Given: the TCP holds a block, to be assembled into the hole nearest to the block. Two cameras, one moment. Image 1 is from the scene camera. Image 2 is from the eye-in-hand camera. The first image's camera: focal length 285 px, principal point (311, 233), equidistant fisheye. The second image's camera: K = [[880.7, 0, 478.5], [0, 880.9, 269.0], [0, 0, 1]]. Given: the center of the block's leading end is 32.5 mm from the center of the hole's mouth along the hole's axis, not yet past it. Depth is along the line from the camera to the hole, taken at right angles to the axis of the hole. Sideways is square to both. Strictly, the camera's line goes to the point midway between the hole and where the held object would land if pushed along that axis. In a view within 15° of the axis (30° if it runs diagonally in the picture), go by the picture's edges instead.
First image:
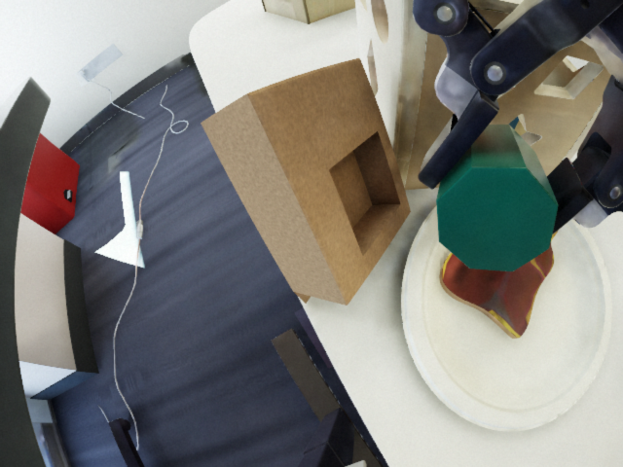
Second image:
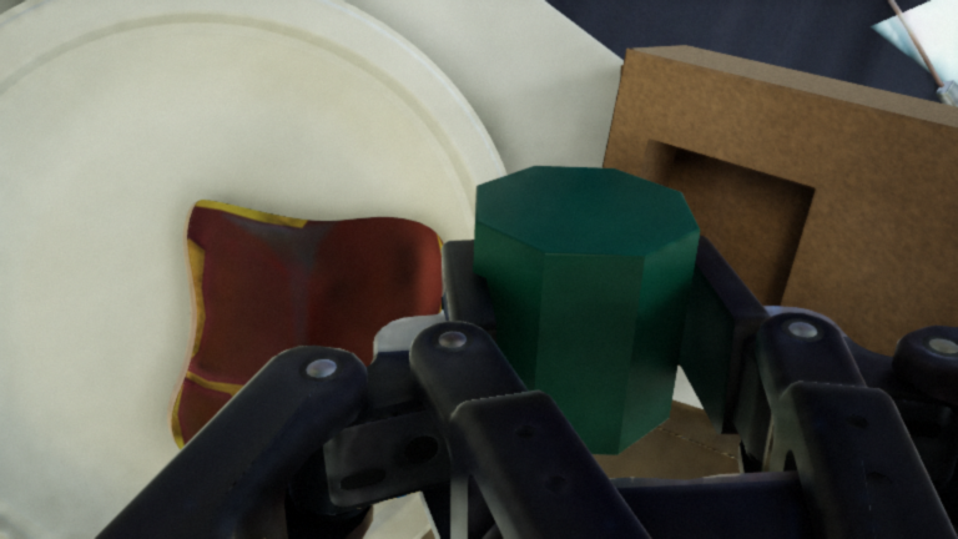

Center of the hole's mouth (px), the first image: (371, 189)
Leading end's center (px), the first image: (443, 191)
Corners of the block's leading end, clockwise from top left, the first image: (445, 147), (449, 187), (438, 245), (435, 196)
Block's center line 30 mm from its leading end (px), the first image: (523, 193)
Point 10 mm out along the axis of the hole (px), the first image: (392, 188)
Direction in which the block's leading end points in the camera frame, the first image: [-0.84, -0.05, 0.54]
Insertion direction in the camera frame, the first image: [-0.72, -0.04, 0.69]
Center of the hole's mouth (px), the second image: (704, 249)
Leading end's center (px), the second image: (635, 272)
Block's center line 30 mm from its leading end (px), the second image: (533, 324)
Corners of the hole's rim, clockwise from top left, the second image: (648, 138), (815, 188), (762, 363), (612, 300)
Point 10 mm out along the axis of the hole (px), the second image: (685, 258)
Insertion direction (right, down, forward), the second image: [0.61, -0.22, 0.76]
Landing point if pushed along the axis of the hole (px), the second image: (703, 241)
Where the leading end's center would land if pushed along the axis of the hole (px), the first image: (370, 193)

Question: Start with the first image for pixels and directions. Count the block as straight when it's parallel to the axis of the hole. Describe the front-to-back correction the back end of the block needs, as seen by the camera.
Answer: Leaning toward the camera

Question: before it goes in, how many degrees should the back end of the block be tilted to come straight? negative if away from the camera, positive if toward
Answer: +11°

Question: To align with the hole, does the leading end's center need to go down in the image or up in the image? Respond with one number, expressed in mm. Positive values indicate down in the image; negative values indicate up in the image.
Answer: -1.5

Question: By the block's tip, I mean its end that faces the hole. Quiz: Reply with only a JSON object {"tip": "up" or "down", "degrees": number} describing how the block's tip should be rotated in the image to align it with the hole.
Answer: {"tip": "down", "degrees": 2}

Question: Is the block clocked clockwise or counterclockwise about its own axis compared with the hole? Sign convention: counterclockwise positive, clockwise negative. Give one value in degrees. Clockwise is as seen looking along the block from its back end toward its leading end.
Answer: 1

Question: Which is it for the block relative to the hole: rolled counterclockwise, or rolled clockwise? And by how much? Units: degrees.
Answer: Counterclockwise, 1 degree
